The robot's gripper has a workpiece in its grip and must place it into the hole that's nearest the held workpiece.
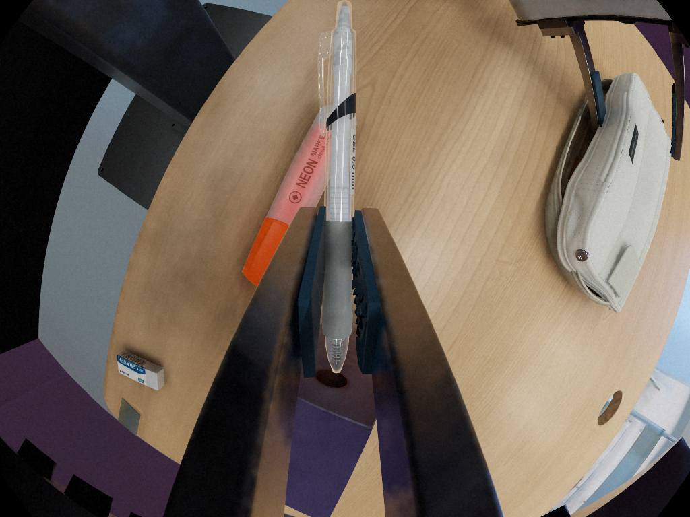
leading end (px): (336, 370)
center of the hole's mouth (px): (331, 378)
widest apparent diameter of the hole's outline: 33 px
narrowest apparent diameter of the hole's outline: 16 px
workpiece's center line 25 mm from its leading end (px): (337, 314)
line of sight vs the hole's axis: 61°
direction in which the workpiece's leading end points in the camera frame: [-0.02, 0.98, 0.20]
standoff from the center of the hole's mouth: 1.8 mm
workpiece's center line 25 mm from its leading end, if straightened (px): (353, 314)
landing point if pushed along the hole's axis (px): (335, 374)
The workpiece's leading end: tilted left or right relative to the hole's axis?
right
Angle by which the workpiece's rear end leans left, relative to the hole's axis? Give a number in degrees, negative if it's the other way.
+13
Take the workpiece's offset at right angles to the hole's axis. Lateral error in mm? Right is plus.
1.1 mm
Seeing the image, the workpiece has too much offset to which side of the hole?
The right
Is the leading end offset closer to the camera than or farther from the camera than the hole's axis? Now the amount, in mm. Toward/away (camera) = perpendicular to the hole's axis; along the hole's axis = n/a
4.1 mm farther
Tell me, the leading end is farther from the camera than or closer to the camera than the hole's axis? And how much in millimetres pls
4.1 mm farther
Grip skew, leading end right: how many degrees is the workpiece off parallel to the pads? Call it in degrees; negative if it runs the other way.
0
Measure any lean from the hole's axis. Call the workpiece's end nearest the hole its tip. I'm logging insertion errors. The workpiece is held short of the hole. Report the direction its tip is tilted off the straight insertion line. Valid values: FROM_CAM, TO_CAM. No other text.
FROM_CAM
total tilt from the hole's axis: 16°
